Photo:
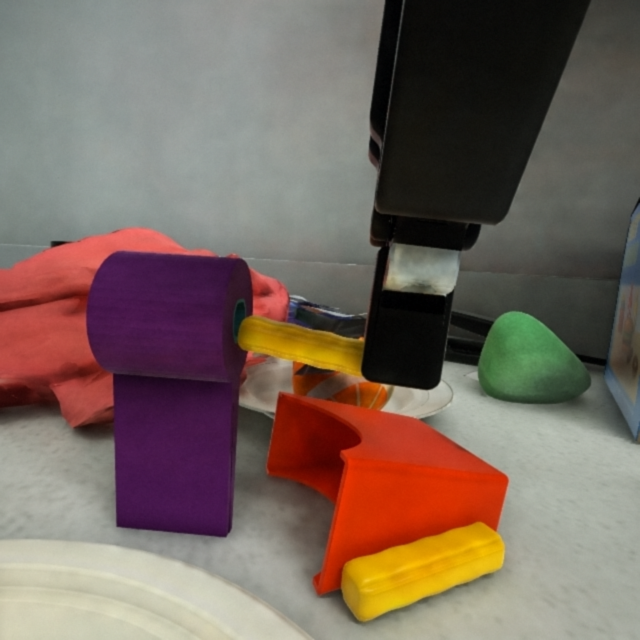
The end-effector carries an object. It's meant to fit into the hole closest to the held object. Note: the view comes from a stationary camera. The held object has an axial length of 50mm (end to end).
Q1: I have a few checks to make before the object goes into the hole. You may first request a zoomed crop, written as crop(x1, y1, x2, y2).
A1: crop(140, 260, 370, 490)
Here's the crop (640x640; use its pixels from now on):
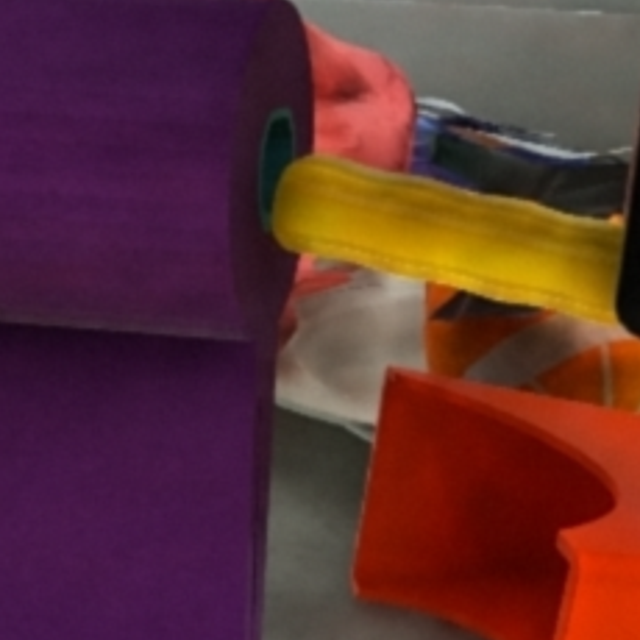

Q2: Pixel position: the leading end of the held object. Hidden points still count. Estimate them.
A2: [284, 195]

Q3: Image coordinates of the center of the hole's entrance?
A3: [277, 168]

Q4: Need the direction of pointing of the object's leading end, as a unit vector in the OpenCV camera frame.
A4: [-0.97, -0.23, 0.08]

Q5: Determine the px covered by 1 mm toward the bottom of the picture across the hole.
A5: 8.7

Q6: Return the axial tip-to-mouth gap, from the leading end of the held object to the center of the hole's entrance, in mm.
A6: 1.5

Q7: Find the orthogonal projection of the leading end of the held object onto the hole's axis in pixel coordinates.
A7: [290, 169]

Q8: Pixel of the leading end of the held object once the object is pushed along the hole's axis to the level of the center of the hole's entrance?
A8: [271, 194]

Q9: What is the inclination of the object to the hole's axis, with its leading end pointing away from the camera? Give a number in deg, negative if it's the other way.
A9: 2

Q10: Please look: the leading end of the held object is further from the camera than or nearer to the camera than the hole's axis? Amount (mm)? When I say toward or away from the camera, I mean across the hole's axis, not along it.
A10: 1.8 mm nearer

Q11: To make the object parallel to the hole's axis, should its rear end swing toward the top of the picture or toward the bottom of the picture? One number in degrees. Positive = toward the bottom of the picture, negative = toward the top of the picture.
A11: -9

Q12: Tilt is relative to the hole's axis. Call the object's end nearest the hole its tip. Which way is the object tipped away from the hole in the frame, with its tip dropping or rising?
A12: rising
